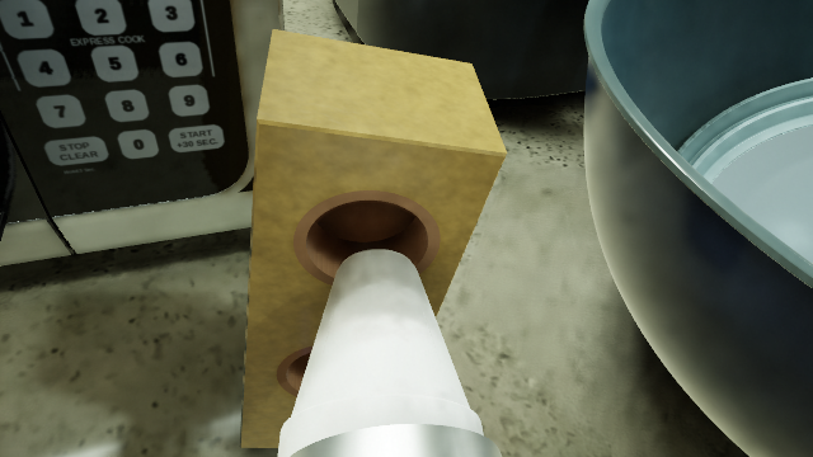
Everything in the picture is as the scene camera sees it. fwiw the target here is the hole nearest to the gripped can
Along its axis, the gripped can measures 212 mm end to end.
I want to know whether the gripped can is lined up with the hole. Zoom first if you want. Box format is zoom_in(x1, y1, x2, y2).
zoom_in(270, 127, 600, 457)
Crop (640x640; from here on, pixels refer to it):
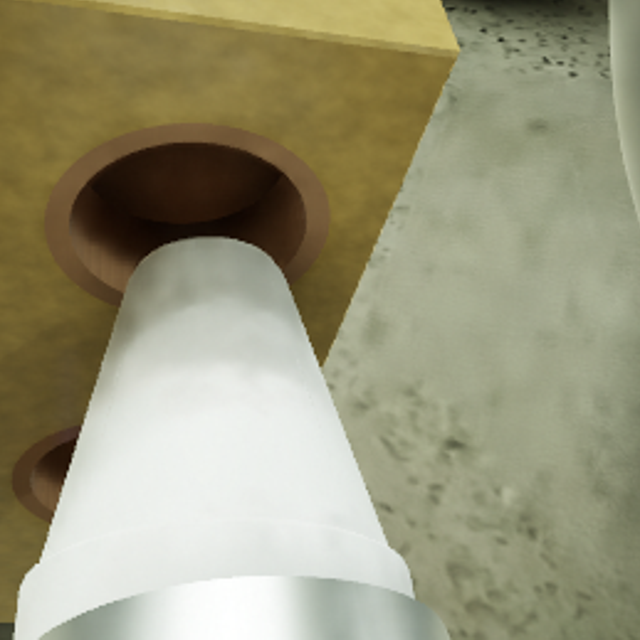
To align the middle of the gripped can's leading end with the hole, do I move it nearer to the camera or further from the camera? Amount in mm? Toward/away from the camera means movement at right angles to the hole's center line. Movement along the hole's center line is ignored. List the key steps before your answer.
Leading end at (206, 271), hole at (189, 228)
Gap along the axis ≈ 3.6 mm
Pushed straight in, it lands at (204, 249)
Its miss has a component of 21.7 px further from the camera
Scale that way ≈ 5.86 px/mm
Offset = 21.7 / 5.86 = 3.7 mm
Final answer: 3.7 mm nearer
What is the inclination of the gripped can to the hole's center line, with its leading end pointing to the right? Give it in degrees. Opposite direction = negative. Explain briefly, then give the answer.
Leading end at (206, 271)
30 mm back along its center line: (217, 510)
If it were straight, that would be at (225, 501)
The difference has a component of 8.3 px to the left
At about 10.32 px/mm, that's 8.3 / 10.32 = 0.8 mm
Its tail end leans asin(0.8 / 30) = 2° that way, so its leading end points to the right
Final answer: 2
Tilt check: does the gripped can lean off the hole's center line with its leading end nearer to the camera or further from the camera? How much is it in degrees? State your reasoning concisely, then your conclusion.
Leading end at (206, 271)
30 mm back along its center line: (217, 510)
If it were straight, that would be at (225, 501)
The difference has a component of 9.3 px further from the camera
At about 5.32 px/mm, that's 9.3 / 5.32 = 1.7 mm
Its tail end leans asin(1.7 / 30) = 3° that way, so its leading end points nearer to the camera
Final answer: 3° nearer
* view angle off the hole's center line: 45°
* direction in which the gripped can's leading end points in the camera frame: [-0.07, -0.73, 0.68]
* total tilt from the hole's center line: 4°
